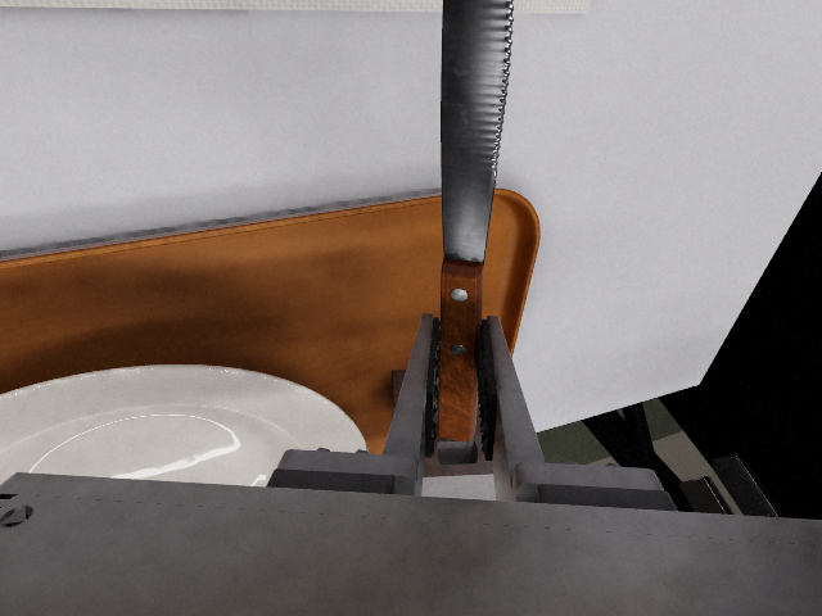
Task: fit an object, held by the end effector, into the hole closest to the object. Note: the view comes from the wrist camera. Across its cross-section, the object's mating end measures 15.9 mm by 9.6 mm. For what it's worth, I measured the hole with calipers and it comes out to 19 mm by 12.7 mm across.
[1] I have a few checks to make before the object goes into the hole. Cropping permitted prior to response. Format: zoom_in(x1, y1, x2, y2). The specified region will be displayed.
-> zoom_in(360, 330, 530, 500)
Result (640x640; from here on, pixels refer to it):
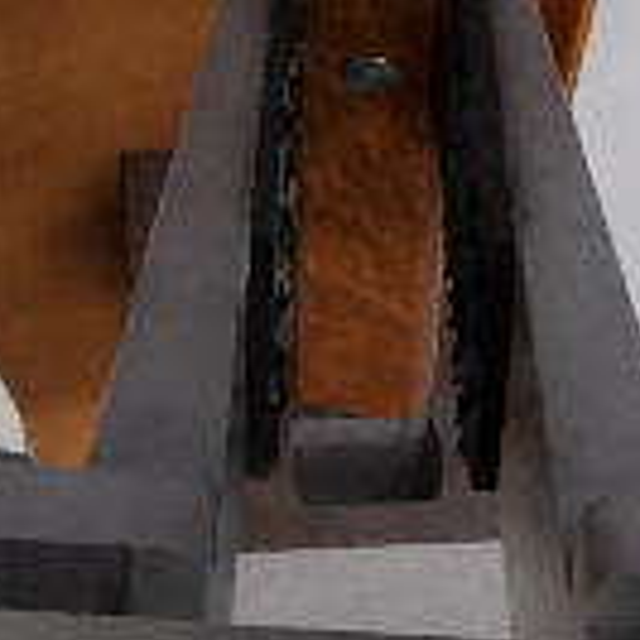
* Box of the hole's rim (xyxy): [289, 415, 442, 506]
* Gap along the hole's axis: 15 mm

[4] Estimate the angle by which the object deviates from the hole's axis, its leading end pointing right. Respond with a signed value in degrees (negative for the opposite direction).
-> 3

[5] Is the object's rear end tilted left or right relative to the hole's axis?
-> Left
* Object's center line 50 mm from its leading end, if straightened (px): (403, 76)
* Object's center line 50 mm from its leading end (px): (375, 111)

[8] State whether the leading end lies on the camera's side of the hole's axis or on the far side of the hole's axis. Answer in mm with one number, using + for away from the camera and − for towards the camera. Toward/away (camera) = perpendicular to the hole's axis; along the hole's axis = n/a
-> -1
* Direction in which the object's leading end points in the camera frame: [0.04, 0.72, 0.69]

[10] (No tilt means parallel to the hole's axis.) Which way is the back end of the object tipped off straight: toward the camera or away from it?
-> The back end is tipped toward the camera.

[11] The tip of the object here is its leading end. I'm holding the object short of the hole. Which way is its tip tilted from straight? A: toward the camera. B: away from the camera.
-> B
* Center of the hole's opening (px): (368, 459)
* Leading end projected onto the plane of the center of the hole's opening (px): (355, 461)

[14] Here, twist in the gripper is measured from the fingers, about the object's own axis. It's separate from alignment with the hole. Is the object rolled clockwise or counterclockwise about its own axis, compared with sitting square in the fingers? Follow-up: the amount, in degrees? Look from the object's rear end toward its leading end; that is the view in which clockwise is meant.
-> Clockwise, 9 degrees

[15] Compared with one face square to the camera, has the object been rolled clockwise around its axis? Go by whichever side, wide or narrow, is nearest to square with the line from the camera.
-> Yes

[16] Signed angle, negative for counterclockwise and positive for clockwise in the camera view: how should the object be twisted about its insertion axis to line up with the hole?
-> -17°

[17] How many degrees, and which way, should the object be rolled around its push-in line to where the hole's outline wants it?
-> 17° counterclockwise.
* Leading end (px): (365, 384)
